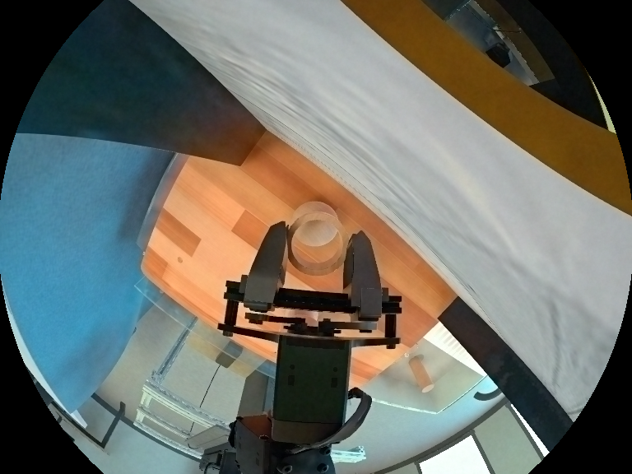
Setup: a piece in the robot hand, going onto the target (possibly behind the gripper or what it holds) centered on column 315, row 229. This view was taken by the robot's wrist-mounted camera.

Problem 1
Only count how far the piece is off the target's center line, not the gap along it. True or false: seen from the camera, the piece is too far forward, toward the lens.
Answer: False

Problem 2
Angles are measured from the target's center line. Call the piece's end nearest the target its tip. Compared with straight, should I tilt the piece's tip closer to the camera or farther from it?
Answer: Closer to the camera.
